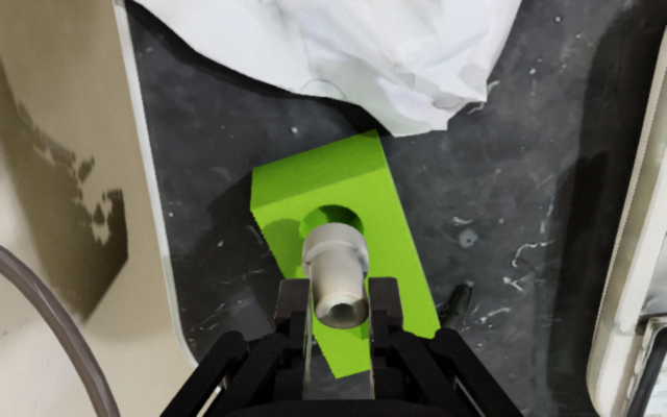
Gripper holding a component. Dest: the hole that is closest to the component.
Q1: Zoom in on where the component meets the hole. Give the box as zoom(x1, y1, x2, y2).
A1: zoom(260, 90, 520, 350)
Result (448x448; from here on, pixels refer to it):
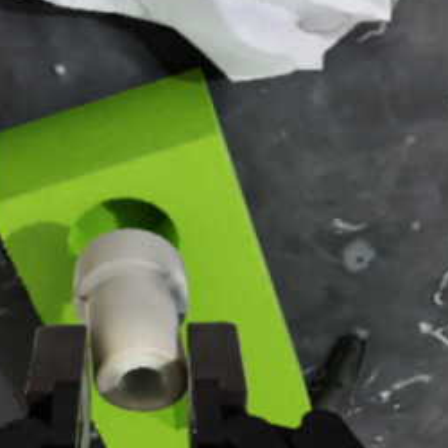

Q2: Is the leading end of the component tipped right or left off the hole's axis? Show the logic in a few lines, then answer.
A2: Leading end at [130, 272]
20 mm back along its center line: [129, 349]
If it were straight, that would be at [138, 347]
The difference has a component of 9.2 px left
At about 6.03 px/mm, that's 9.2 / 6.03 = 1.5 mm
Its back end leans asin(1.5 / 20) = 4° that way, so its leading end points right
So: Right

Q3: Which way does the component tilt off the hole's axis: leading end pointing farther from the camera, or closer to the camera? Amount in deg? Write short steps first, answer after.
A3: If it were straight, the component would be seen about 38° from end-on
It's seen about 39° from end-on
Its back end leans 39 - 38 = 1° farther from the camera, so its leading end points closer to the camera
So: Closer, 1°

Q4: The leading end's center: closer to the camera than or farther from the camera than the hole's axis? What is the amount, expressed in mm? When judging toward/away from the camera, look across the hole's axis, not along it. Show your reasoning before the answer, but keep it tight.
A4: Leading end at [130, 272], hole at [123, 244]
Gap along the axis ≈ 20.8 mm
Pushed straight in, it lands at [123, 206]
Its miss has a component of 37.8 px closer to the camera
Scale that way ≈ 4.08 px/mm
Offset = 37.8 / 4.08 = 9.3 mm
So: Closer, 9.3 mm
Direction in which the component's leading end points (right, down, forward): [0.01, -0.58, 0.81]
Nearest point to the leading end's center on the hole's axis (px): [130, 312]
